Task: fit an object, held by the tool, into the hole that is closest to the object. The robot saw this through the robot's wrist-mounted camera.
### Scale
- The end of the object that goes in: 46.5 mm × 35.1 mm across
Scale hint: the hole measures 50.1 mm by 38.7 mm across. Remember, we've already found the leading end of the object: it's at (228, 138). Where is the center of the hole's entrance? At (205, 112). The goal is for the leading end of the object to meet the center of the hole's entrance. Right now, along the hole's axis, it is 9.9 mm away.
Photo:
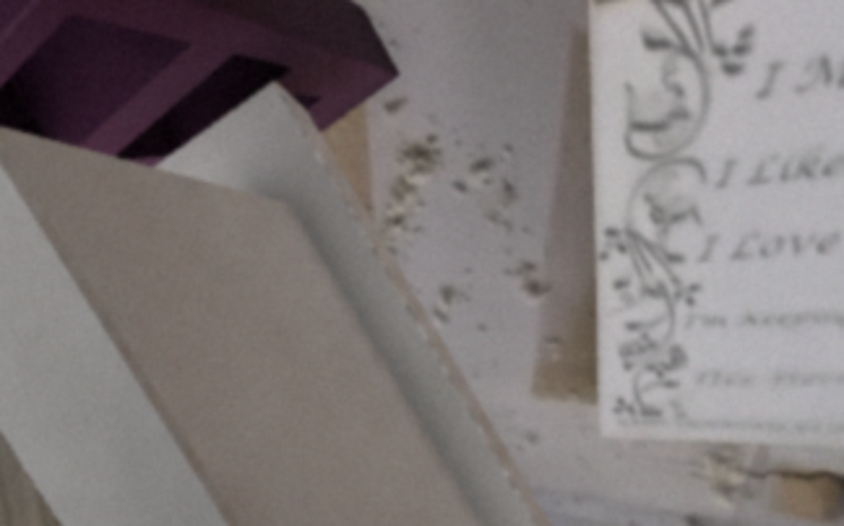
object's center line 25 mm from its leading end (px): (271, 209)
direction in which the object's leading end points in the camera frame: [-0.51, -0.86, -0.06]
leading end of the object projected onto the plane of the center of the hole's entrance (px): (211, 109)
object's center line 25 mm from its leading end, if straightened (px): (272, 210)
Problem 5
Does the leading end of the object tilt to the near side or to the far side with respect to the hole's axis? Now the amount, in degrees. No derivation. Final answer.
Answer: 5° to the far side
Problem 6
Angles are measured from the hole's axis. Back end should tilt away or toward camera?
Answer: away
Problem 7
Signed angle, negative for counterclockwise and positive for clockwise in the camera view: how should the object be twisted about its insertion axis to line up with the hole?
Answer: -12°
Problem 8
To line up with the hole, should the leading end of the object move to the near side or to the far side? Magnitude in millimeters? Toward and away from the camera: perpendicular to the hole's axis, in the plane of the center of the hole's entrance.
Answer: Unclear from this view: probably between 6.0 mm to the near side and 4.0 mm to the far side. I'd look again from closer, or from another side.
